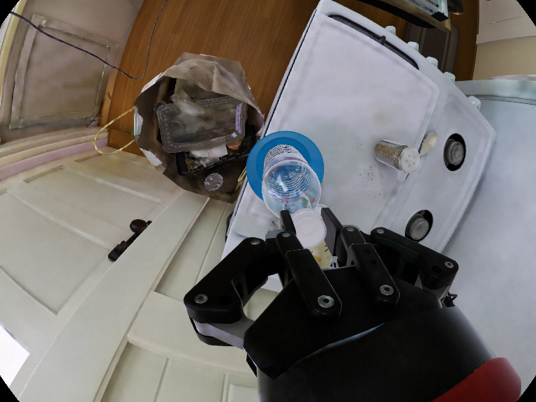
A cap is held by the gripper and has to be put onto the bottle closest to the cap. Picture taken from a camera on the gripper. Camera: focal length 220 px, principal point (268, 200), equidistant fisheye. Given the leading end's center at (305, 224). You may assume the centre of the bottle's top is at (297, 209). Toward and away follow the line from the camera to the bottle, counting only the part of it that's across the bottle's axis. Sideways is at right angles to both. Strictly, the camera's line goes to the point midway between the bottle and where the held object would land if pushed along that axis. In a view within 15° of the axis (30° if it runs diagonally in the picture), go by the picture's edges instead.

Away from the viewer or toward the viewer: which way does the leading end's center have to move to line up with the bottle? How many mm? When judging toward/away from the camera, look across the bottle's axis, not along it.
5.0 mm toward

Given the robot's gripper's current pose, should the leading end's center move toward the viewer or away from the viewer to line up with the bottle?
toward
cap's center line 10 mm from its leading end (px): (307, 231)
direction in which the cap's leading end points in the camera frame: [-0.04, -0.36, 0.93]
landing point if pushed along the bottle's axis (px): (301, 213)
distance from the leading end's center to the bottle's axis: 5.4 mm
